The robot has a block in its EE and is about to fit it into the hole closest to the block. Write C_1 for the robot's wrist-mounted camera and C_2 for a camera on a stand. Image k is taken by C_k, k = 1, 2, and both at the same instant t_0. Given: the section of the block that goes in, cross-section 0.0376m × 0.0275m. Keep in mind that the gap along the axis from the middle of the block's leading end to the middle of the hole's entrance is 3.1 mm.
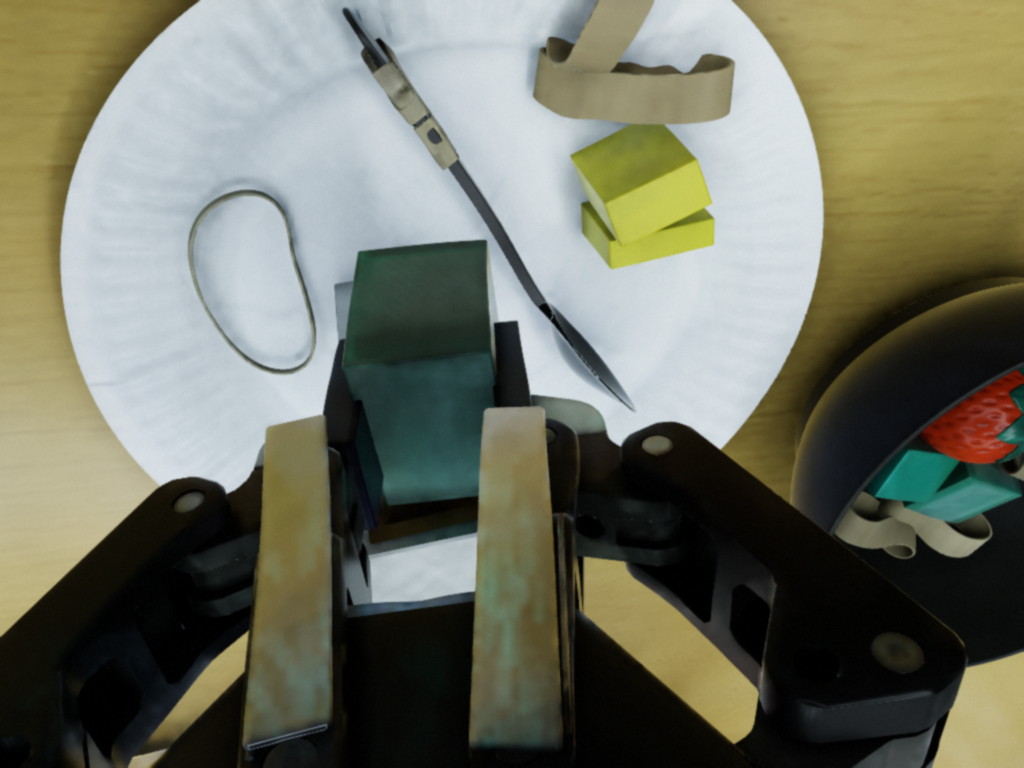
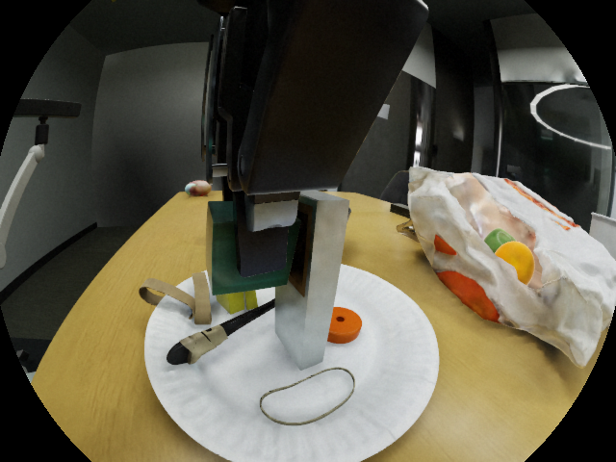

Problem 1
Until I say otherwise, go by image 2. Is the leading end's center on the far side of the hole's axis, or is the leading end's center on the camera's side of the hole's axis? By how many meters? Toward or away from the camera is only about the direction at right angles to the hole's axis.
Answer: 0.0031 m to the far side

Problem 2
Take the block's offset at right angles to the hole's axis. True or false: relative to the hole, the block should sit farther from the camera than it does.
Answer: False
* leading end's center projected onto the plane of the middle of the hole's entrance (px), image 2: (289, 241)
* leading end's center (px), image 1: (449, 439)
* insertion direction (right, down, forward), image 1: [0.09, 0.78, 0.62]

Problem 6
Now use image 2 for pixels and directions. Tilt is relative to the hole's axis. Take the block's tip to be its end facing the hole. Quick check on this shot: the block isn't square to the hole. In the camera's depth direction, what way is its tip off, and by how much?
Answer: Away from the camera, 3°

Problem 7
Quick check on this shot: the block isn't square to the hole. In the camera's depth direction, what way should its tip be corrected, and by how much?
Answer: Toward the camera, 3°

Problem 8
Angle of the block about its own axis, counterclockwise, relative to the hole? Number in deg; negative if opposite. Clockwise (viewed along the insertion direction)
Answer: -10

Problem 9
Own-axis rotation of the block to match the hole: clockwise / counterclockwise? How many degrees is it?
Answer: 10 degrees counterclockwise
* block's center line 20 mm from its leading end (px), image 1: (435, 373)

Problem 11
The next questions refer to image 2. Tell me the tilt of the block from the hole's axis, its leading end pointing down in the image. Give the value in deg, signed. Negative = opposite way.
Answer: 3
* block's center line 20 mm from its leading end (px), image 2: (248, 244)
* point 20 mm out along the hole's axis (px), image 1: (423, 383)
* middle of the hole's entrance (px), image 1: (436, 452)

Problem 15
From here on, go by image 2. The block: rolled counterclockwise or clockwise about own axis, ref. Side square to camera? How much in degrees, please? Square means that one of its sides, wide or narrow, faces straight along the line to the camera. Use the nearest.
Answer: 31 degrees clockwise
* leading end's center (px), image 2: (284, 242)

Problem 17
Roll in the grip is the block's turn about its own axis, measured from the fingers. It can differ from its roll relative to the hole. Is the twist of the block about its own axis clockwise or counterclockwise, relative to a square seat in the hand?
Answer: clockwise
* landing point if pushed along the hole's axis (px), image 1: (451, 449)
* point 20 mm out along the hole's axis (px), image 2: (255, 248)
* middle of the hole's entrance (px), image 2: (292, 243)
